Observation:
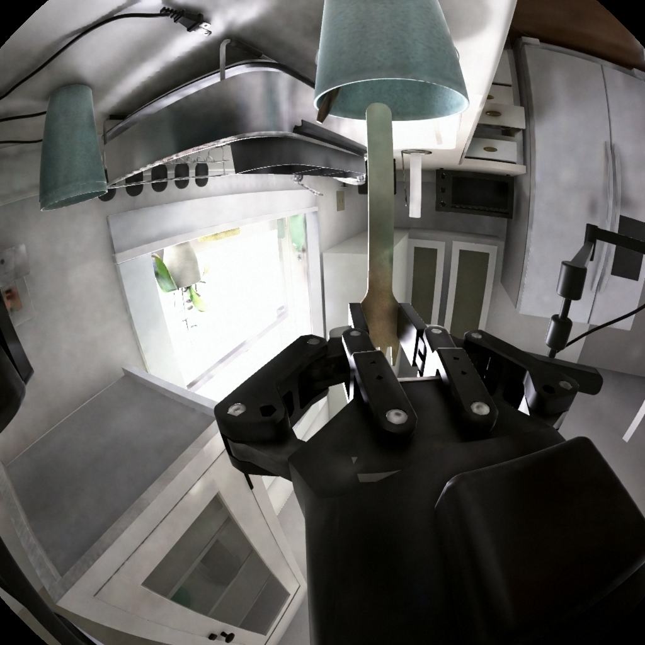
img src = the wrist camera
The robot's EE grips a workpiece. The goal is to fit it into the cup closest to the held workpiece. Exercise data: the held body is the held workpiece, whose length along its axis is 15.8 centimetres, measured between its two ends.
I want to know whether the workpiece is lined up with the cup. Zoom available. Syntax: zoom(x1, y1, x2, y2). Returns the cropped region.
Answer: zoom(230, 0, 600, 370)
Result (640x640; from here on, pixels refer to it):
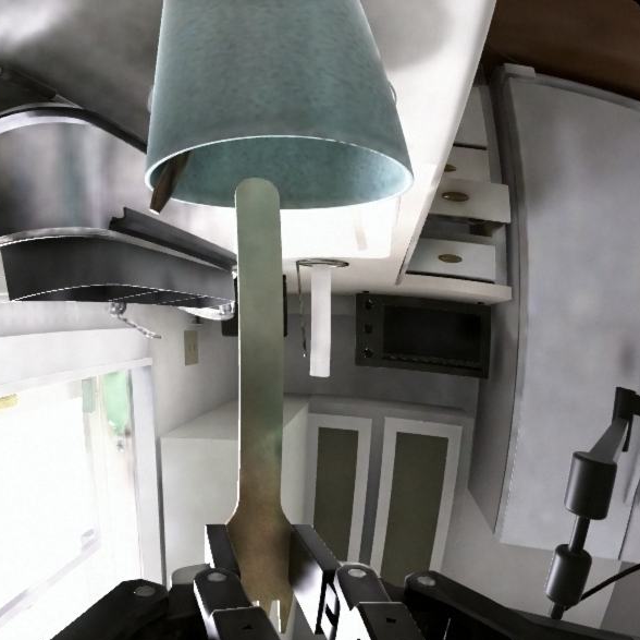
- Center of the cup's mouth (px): (279, 181)
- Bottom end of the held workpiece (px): (256, 179)
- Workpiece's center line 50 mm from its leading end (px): (261, 325)
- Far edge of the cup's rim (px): (279, 209)
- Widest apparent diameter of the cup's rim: 259 px
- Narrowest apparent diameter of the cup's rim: 72 px
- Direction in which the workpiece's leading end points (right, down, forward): [-0.03, -0.93, -0.37]
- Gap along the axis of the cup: 2.0 mm
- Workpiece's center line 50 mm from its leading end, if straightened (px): (262, 325)
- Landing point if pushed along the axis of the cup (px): (255, 173)

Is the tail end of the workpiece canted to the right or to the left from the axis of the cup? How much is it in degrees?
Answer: 0°

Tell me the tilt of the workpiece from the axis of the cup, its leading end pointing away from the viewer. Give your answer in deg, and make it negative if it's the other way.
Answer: 4

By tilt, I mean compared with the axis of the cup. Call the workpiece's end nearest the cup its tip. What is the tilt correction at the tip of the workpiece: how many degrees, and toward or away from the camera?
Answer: 4° toward the camera

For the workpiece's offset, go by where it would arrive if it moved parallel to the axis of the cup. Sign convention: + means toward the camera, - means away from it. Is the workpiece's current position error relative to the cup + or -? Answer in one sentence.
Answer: The error is +.
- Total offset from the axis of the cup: 11.9 mm
